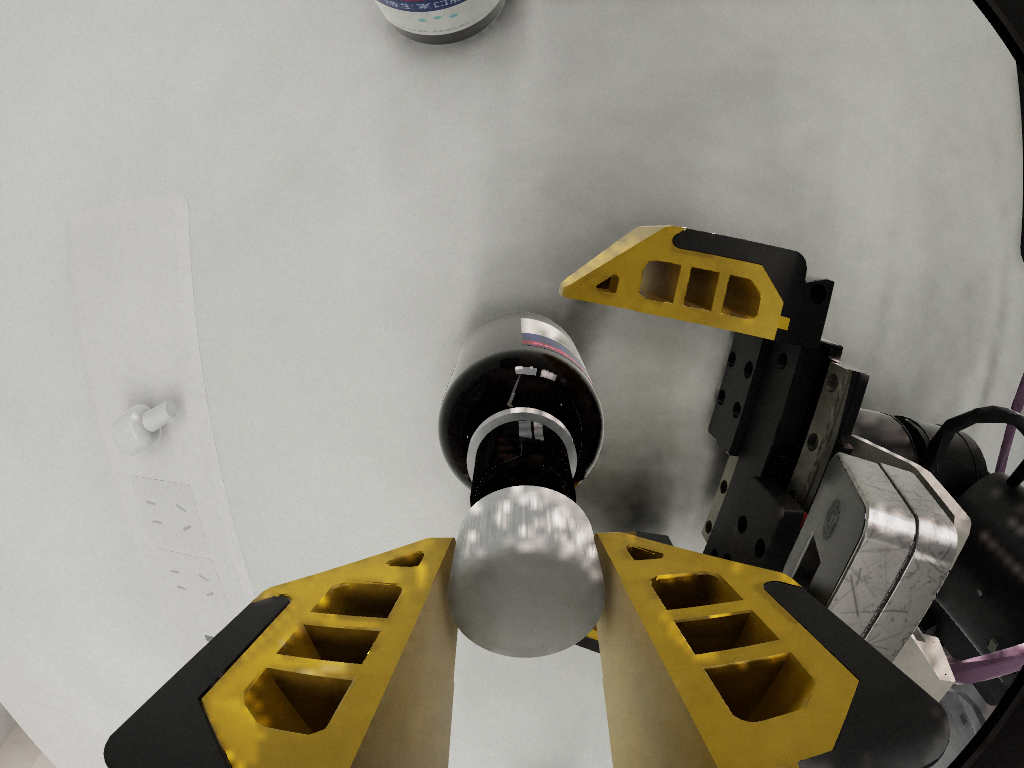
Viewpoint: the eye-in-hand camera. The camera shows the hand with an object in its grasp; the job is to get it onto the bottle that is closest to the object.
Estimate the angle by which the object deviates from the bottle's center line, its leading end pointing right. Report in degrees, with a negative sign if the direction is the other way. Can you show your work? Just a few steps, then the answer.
Leading end at (525, 544)
10 mm back along its center line: (525, 574)
If it were straight, that would be at (526, 577)
The difference has a component of 0.2 px left
At about 5.45 px/mm, that's 0.2 / 5.45 = 0.0 mm
Its back end leans asin(0.0 / 10) = 0° that way
=> 0

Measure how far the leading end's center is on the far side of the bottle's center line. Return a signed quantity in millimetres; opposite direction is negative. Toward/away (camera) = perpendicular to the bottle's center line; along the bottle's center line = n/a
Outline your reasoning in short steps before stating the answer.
Leading end at (525, 544), bottle at (523, 501)
Gap along the axis ≈ 12.1 mm
Pushed straight on, it lands at (524, 512)
Its miss has a component of 10.4 px farther from the camera
Scale that way ≈ 3.79 px/mm
Offset = 10.4 / 3.79 = 2.7 mm
=> 2.7

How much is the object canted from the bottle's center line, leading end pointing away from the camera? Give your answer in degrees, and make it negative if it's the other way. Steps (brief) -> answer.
Leading end at (525, 544)
10 mm back along its center line: (525, 574)
If it were straight, that would be at (526, 577)
The difference has a component of 2.4 px closer to the camera
At about 4.03 px/mm, that's 2.4 / 4.03 = 0.6 mm
Its back end leans asin(0.6 / 10) = 3° that way, so its leading end points farther from the camera
=> 3
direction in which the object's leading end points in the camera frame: [0.01, -0.27, 0.96]
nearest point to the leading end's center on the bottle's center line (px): (524, 533)
